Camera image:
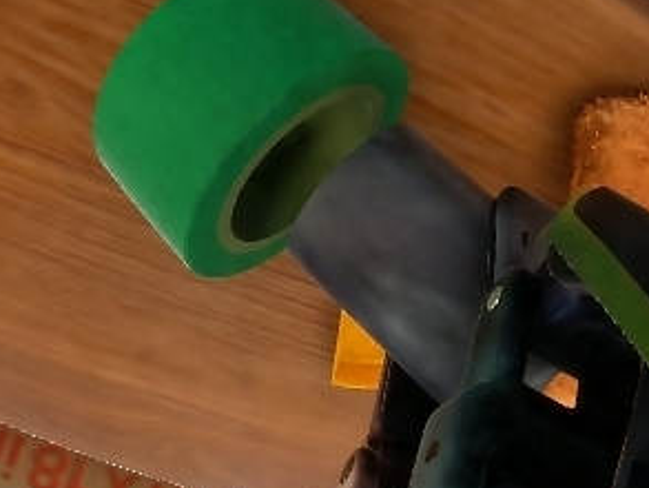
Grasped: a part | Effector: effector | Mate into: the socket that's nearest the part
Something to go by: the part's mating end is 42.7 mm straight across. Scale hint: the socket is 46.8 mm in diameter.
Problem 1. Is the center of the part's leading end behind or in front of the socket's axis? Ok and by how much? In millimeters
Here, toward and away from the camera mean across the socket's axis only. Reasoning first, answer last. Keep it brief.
Leading end at [353, 193], socket at [304, 172]
Gap along the axis ≈ 13.9 mm
Pushed straight in, it lands at [315, 155]
Its miss has a component of 4.3 px toward the viewer
Scale that way ≈ 1.54 px/mm
Offset = 4.3 / 1.54 = 2.8 mm
Answer: in front, 2.8 mm
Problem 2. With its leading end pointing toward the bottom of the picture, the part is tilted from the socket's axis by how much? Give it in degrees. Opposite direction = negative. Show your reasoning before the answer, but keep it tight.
Leading end at [353, 193]
50 mm back along its center line: [508, 338]
If it were straight, that would be at [505, 341]
The difference has a component of 4.4 px toward the top of the picture
At about 4.39 px/mm, that's 4.4 / 4.39 = 1.0 mm
Its rear end leans asin(1.0 / 50) = 1° that way, so its leading end points toward the bottom of the picture
Answer: 1
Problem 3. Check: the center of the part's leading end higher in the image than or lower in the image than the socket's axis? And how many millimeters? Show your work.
Leading end at [353, 193], socket at [304, 172]
Gap along the axis ≈ 13.9 mm
Pushed straight in, it lands at [315, 155]
Its miss has a component of 19.3 px toward the top of the picture
Scale that way ≈ 4.08 px/mm
Offset = 19.3 / 4.08 = 4.7 mm
Answer: higher, 4.7 mm
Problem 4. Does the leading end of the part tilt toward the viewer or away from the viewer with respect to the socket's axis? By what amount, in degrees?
0°
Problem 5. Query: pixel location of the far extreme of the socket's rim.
[327, 193]
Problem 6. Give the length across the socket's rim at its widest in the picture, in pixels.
190 px
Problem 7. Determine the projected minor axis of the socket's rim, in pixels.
72 px
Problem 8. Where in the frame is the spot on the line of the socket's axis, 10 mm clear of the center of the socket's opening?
[331, 199]
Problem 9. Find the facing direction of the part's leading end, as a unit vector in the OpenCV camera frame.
[-0.73, -0.68, 0.08]
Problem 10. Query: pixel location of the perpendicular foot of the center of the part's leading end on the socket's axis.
[342, 209]
